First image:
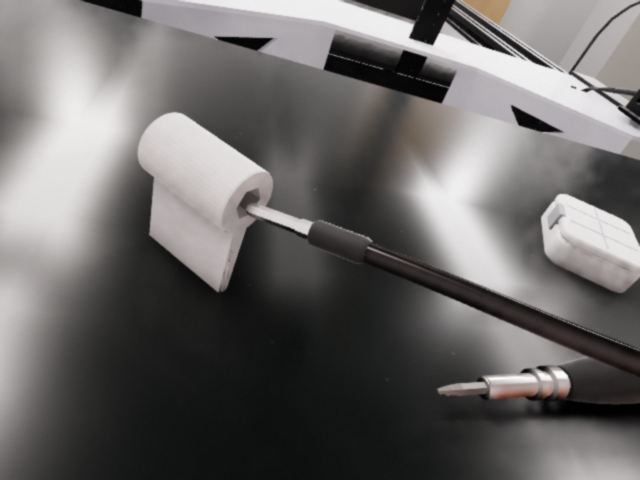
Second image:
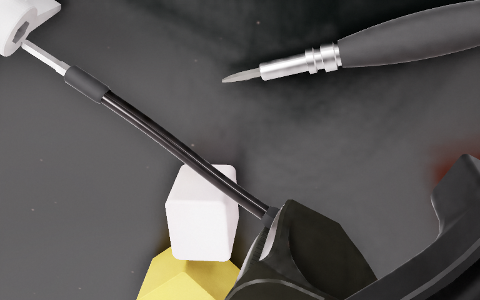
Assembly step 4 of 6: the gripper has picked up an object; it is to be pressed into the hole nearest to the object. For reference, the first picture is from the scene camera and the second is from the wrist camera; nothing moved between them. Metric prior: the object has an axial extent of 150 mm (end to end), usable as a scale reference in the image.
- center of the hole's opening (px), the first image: (248, 203)
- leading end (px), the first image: (248, 208)
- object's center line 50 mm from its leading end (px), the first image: (422, 273)
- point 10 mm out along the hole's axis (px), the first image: (275, 222)
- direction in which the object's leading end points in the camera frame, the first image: [-0.87, -0.33, 0.36]
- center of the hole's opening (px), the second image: (20, 32)
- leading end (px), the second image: (22, 42)
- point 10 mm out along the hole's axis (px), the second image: (46, 48)
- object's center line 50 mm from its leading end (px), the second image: (138, 120)
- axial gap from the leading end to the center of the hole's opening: 2 mm
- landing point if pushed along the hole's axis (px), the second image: (17, 38)
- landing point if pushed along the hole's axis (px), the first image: (242, 203)
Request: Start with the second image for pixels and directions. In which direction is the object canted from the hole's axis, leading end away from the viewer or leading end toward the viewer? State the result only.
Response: away
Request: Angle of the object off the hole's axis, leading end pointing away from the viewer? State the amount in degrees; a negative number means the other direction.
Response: 14
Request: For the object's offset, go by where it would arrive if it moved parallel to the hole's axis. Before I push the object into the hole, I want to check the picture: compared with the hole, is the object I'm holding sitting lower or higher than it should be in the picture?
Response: lower
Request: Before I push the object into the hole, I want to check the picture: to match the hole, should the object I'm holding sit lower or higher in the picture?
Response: higher
